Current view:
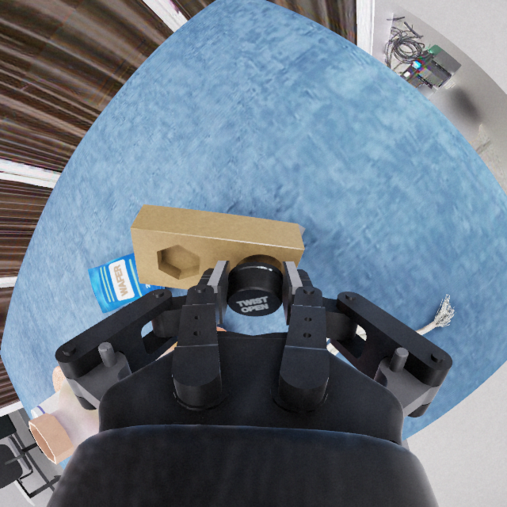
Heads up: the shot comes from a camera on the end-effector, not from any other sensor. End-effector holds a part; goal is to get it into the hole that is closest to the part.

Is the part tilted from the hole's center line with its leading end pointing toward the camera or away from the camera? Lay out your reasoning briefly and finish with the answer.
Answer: If it were straight, the part would be seen about 48° from end-on
It's seen about 54° from end-on
Its rear end leans 54 - 48 = 6° away from the camera, so its leading end points toward the camera
Answer: toward
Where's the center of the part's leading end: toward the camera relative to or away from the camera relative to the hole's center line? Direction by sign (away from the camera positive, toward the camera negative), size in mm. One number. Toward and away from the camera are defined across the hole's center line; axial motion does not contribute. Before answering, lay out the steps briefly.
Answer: Leading end at (255, 279), hole at (259, 272)
Gap along the axis ≈ 19.4 mm
Pushed straight in, it lands at (254, 257)
Its miss has a component of 15.4 px toward the camera
Scale that way ≈ 1.07 px/mm
Offset = 15.4 / 1.07 = 14.4 mm
Answer: -14.4
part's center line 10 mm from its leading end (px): (255, 293)
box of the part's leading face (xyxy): [228, 261, 283, 294]
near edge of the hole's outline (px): (258, 254)
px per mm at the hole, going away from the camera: 1.0
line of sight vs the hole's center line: 46°
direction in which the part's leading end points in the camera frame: [0.03, -0.74, 0.67]
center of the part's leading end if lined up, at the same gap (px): (260, 294)
